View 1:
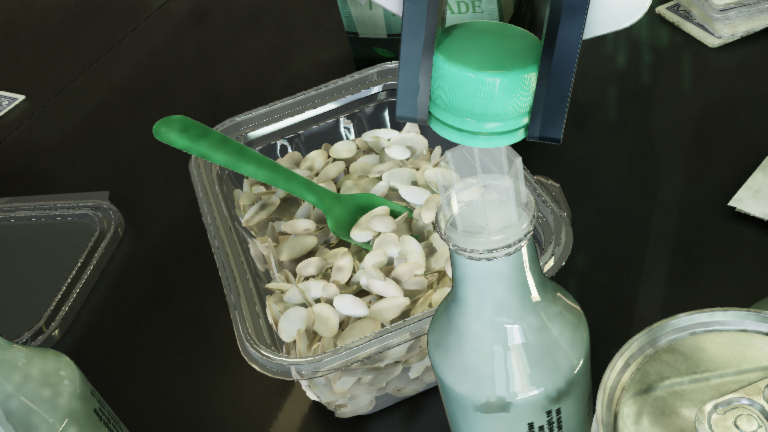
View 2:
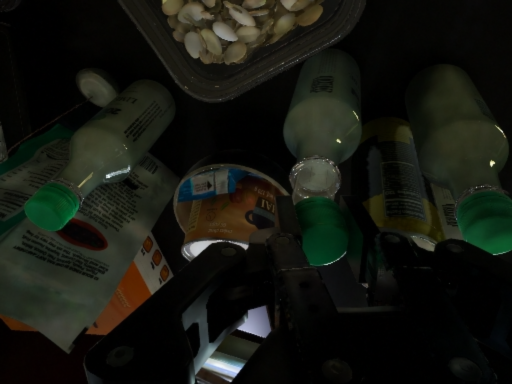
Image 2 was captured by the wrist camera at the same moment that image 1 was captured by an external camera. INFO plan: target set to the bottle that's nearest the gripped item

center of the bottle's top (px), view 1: [477, 164]
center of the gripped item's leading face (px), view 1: [479, 116]
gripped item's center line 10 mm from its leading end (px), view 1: [484, 78]
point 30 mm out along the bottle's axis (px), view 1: [459, 57]
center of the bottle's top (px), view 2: [312, 199]
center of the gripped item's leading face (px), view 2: [314, 218]
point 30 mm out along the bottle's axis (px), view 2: [306, 242]
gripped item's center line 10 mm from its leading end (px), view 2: [317, 232]
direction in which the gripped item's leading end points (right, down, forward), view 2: [-0.03, -0.56, 0.83]
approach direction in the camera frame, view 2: [0.20, -0.60, 0.77]
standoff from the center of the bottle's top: 14 mm
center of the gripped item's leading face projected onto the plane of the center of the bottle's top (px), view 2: [316, 199]
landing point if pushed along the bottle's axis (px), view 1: [486, 163]
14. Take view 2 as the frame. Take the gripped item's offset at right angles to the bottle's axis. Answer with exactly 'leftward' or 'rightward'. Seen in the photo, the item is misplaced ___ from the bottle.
rightward
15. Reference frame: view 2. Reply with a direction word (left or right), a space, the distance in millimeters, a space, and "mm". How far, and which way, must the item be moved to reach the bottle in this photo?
left 2 mm
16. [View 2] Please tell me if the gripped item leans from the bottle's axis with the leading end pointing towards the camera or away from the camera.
away
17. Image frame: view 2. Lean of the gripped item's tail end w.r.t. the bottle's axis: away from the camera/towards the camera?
towards
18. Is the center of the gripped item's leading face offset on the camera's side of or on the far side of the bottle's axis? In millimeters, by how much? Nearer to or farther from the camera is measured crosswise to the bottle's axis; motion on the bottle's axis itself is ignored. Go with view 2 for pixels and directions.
0 mm
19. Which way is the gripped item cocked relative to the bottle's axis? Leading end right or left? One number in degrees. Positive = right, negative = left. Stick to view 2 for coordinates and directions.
-13
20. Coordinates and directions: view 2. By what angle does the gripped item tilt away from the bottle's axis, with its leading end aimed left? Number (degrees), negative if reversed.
+13
